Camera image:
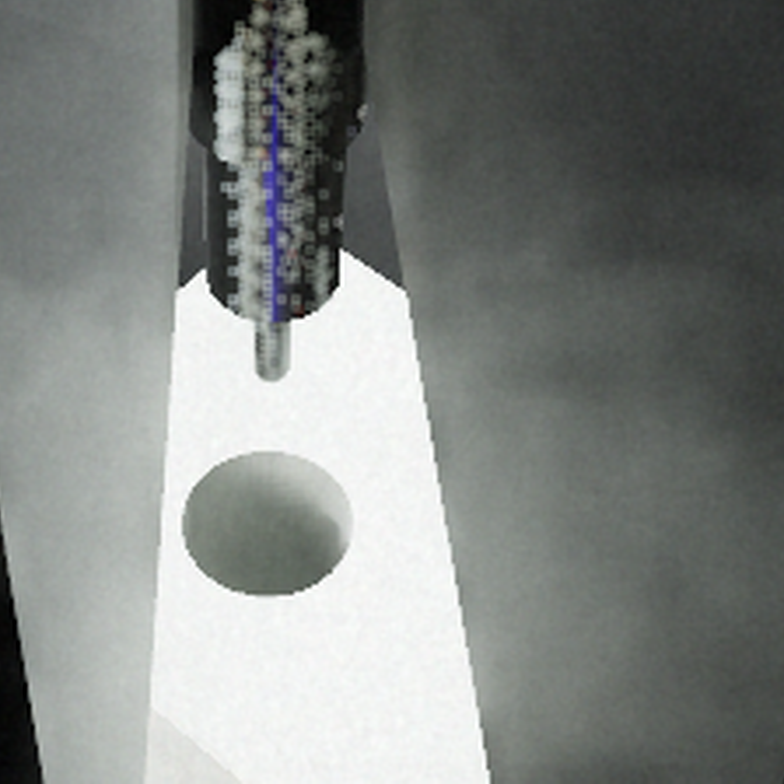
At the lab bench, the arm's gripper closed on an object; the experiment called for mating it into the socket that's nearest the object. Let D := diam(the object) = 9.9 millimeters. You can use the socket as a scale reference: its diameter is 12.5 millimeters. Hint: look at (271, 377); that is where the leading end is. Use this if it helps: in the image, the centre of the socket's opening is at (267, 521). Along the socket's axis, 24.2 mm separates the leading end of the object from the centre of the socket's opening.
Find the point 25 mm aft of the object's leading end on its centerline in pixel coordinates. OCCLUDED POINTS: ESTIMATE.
(277, 69)
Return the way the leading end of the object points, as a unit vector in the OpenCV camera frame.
[-0.05, 0.75, 0.66]
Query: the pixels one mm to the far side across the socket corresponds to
11.8
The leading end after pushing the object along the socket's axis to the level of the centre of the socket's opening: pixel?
(265, 586)
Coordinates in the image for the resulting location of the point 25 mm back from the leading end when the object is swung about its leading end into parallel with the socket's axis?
(279, 90)
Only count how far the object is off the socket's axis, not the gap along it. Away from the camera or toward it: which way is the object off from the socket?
toward
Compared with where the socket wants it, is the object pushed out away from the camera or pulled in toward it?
Pulled in
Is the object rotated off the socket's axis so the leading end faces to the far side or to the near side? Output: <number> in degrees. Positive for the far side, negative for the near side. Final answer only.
-4
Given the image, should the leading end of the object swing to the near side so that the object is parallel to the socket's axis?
no
